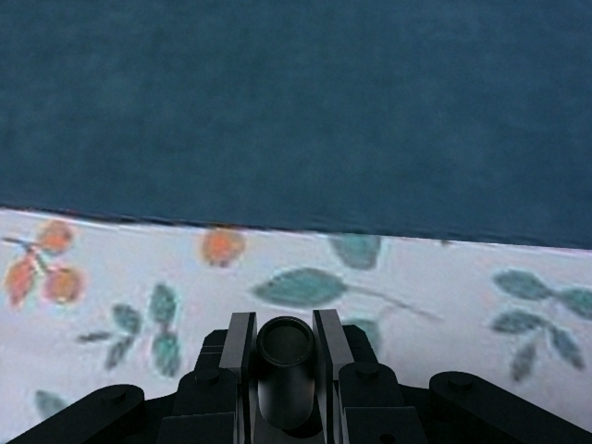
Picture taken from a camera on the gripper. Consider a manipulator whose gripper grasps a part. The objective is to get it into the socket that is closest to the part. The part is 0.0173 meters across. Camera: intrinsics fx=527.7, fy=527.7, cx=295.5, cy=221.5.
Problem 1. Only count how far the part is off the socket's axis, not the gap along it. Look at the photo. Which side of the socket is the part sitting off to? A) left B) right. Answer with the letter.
A
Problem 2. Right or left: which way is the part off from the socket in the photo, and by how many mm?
Left, 5.2 mm
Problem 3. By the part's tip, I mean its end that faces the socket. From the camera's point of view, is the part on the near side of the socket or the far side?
The near side.
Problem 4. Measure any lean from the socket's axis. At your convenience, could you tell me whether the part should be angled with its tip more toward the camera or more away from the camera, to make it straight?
Toward
